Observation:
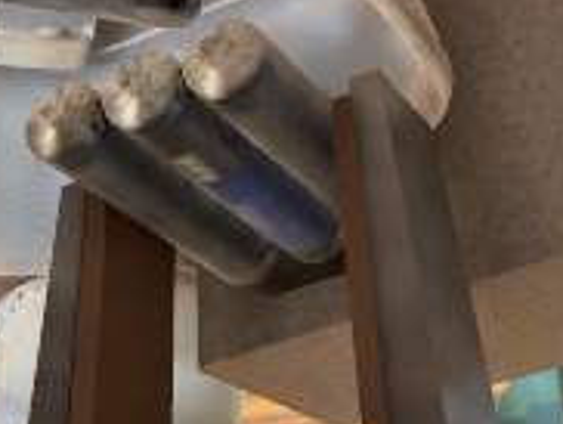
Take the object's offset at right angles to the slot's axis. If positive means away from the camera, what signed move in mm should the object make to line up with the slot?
+6 mm

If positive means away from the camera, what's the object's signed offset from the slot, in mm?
-6 mm

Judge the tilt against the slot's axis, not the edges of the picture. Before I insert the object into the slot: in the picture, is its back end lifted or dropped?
Lifted
